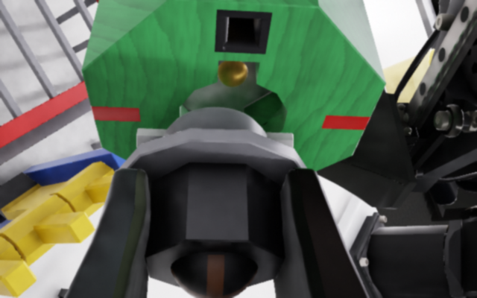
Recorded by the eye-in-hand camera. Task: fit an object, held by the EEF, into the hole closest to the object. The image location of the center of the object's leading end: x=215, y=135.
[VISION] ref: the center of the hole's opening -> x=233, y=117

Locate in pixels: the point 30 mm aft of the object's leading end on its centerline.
x=214, y=258
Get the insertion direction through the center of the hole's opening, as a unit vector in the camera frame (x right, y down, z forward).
[-0.02, -0.81, 0.59]
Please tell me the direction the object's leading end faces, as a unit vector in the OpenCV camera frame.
[-0.02, -0.82, 0.57]
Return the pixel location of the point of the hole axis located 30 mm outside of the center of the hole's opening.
x=235, y=232
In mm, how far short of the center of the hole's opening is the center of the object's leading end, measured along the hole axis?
5.3 mm
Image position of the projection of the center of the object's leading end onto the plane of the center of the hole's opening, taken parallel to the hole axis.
x=215, y=118
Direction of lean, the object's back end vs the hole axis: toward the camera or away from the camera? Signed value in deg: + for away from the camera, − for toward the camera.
1
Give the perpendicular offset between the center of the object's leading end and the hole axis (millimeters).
4.2 mm
